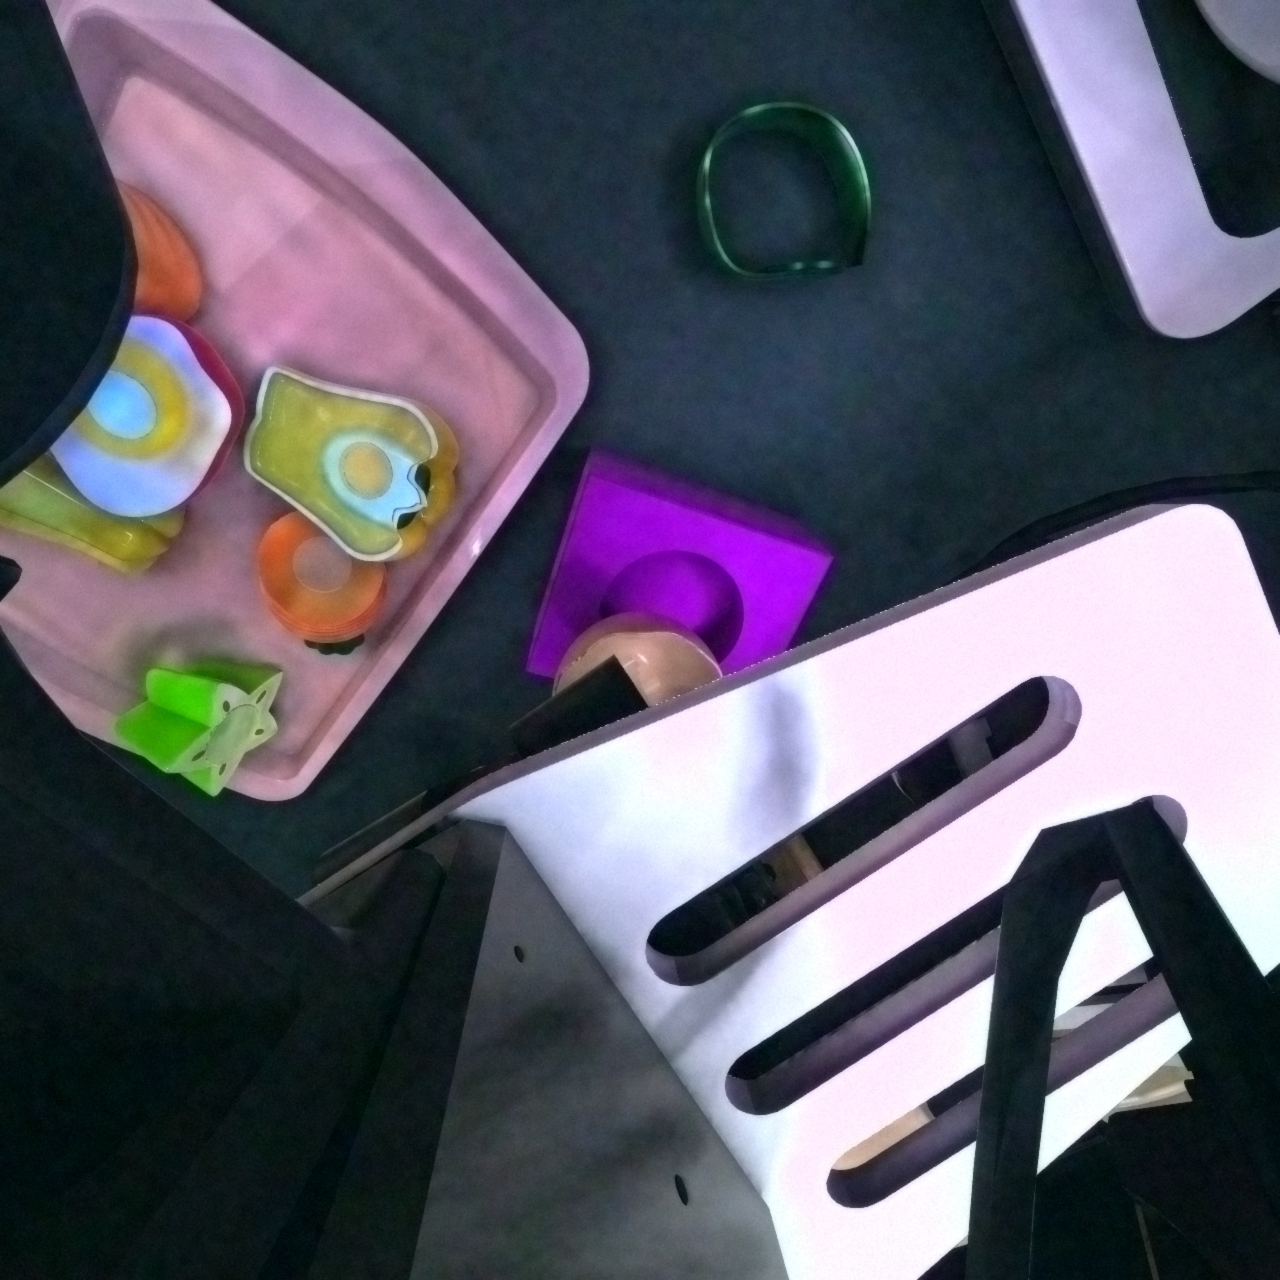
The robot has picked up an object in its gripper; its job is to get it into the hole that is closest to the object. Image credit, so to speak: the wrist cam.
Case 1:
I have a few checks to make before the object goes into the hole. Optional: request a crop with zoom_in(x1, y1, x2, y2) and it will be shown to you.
zoom_in(450, 490, 810, 850)
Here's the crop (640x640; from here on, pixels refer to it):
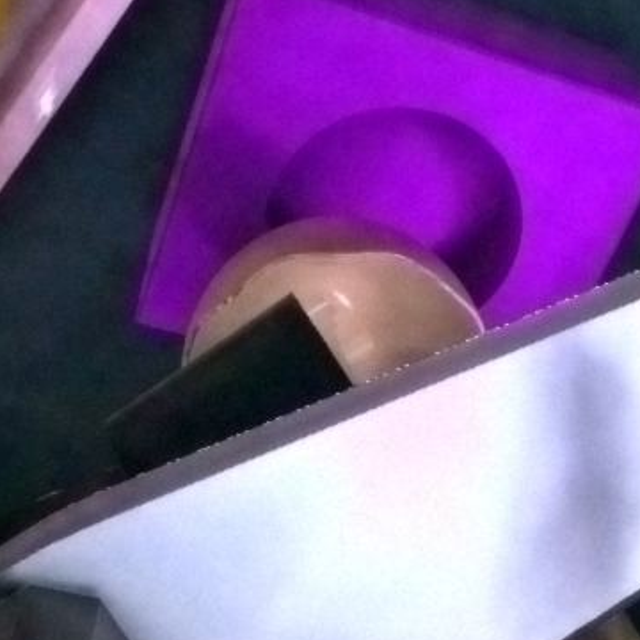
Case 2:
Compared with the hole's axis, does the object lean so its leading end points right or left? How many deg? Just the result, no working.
Left, 1 deg
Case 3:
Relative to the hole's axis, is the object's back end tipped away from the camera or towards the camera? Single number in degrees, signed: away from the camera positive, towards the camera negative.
1
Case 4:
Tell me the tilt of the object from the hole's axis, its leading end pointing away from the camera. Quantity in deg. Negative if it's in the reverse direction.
-1
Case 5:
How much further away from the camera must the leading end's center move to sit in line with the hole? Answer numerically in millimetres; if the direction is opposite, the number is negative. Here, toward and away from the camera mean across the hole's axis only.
-3.7
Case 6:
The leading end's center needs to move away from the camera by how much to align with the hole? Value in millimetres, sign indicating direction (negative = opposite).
-3.7
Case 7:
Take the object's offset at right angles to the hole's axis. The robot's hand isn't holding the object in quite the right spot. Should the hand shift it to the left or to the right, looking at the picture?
It should shift it to the right.
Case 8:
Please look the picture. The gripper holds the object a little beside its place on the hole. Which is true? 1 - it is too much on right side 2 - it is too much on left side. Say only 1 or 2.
2
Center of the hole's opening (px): (393, 231)
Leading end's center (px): (324, 290)
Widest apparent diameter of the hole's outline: 260 px
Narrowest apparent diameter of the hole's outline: 233 px
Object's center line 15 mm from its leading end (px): (331, 337)
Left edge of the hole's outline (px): (265, 250)
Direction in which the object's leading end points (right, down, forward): [-0.08, -0.47, 0.88]
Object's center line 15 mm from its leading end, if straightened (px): (328, 336)
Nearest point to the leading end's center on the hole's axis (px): (399, 258)
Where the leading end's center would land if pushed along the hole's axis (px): (322, 261)
